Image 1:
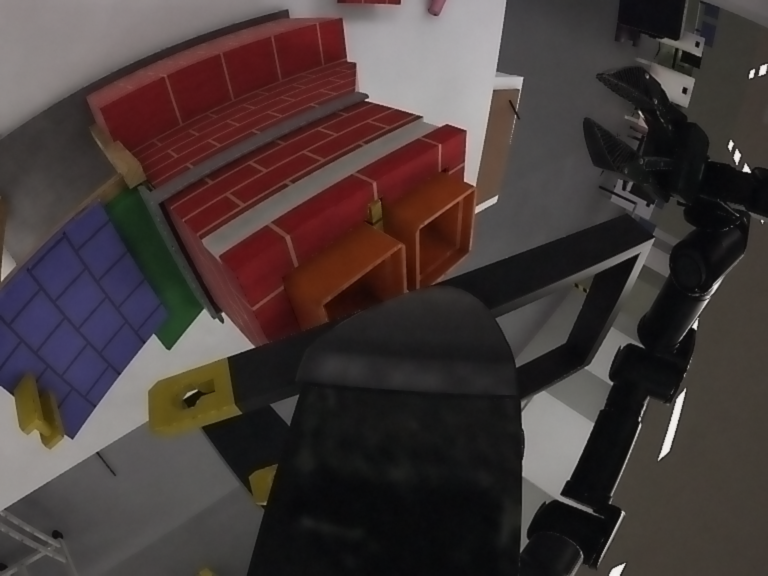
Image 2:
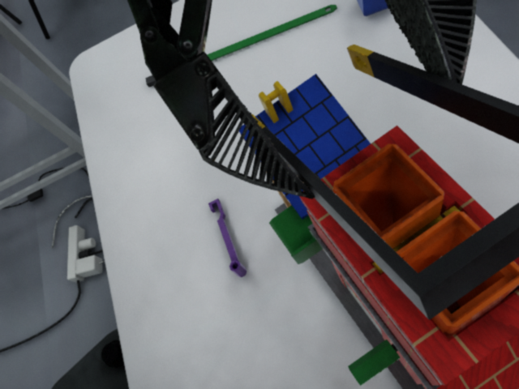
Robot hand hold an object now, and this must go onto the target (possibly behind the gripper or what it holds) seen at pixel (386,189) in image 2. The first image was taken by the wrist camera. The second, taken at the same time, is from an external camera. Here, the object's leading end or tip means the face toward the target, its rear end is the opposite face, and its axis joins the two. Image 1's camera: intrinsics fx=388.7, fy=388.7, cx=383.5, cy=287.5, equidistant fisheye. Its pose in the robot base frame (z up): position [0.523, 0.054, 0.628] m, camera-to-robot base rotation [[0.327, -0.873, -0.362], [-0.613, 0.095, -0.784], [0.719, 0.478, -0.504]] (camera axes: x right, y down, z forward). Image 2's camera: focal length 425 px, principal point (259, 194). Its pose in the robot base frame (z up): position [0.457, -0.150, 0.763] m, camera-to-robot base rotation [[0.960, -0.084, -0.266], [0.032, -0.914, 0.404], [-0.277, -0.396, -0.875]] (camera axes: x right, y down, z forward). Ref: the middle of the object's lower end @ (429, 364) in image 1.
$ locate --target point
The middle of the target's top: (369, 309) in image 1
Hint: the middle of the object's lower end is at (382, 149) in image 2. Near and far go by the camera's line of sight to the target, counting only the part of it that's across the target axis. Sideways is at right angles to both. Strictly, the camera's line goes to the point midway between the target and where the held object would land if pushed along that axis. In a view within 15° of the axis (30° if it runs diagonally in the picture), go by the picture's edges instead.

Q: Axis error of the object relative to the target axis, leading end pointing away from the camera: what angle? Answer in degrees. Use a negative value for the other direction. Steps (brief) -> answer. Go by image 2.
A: Leading end at (382, 149)
10 mm back along its center line: (376, 133)
If it were straight, that would be at (381, 138)
The difference has a component of 6.8 px away from the camera
At about 1.97 px/mm, that's 6.8 / 1.97 = 3.5 mm
Its rear end leans asin(3.5 / 10) = 20° that way, so its leading end points toward the camera
=> -20
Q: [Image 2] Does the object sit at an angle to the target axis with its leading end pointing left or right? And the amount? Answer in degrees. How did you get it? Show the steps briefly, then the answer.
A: Leading end at (382, 149)
10 mm back along its center line: (376, 133)
If it were straight, that would be at (381, 138)
The difference has a component of 5.4 px left
At about 2.38 px/mm, that's 5.4 / 2.38 = 2.3 mm
Its rear end leans asin(2.3 / 10) = 13° that way, so its leading end points right
=> right, 13°
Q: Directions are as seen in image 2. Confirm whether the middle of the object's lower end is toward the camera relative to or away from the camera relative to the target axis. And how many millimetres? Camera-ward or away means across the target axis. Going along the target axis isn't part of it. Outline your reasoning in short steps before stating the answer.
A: Image 2: leading end at (382, 149), target at (386, 189)
Image 1: leading end at (429, 364), target at (369, 309)
Let g be the gap along the axis, d the offset away from image 2's camera, and s the offset to the right in image 2
s ≈ -1.1 mm
In image 2 it looks 18.2 mm out along the axis: 0.41 g + 0.91 d + 0.01 s = 18.2
In image 1 it looks 26.3 mm out along the axis: 0.86 g - 0.45 d - 0.22 s = 26.3
Solving: g = 33.0 mm, d = 5.1 mm
=> away, 5.1 mm
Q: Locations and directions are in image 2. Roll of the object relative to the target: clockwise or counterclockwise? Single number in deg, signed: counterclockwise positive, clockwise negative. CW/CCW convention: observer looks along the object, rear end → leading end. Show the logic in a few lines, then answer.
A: Across its leading end, its midline runs from (313, 197) to (450, 102)
Matched to the target, that would run from (313, 197) to (450, 103)
So it's rolled about 0°
=> 0
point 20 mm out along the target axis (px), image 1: (409, 338)
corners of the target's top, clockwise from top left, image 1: (315, 306), (406, 237), (408, 311), (337, 374)
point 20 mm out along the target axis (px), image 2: (385, 172)
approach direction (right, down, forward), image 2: [0.28, 0.40, 0.88]
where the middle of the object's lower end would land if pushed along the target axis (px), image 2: (383, 180)
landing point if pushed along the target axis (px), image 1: (359, 313)
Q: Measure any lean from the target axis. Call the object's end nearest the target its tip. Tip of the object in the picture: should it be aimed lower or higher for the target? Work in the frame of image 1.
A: lower
